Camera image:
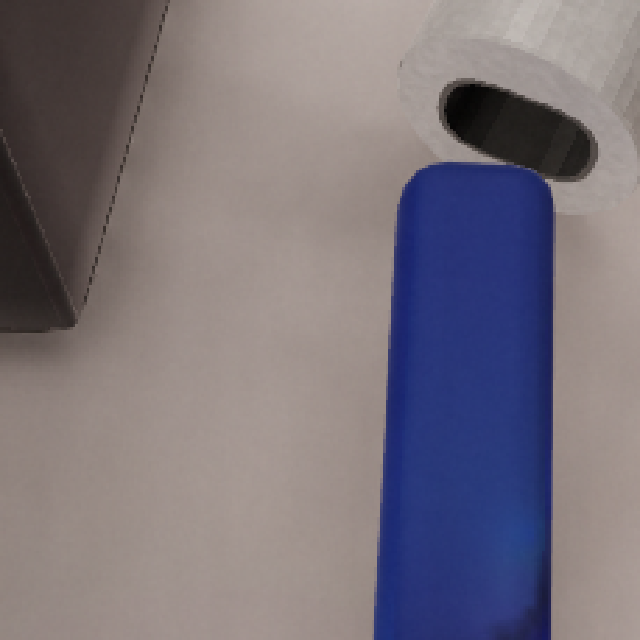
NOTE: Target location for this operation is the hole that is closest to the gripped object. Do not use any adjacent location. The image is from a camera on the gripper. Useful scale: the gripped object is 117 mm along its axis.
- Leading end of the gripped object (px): (476, 173)
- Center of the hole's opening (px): (516, 131)
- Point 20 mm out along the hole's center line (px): (453, 259)
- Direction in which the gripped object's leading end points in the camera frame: [0.01, -0.93, 0.36]
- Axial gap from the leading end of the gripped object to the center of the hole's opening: 9 mm
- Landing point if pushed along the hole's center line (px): (506, 114)

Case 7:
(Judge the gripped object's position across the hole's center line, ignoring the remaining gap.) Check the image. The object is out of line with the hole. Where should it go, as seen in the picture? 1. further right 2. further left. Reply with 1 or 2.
1

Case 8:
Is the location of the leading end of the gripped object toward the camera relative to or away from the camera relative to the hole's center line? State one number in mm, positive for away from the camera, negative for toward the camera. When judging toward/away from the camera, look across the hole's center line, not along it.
-2

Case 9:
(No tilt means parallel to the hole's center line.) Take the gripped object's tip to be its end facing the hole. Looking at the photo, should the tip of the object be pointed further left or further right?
It should be pointed further right.

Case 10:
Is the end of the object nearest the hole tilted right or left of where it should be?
left
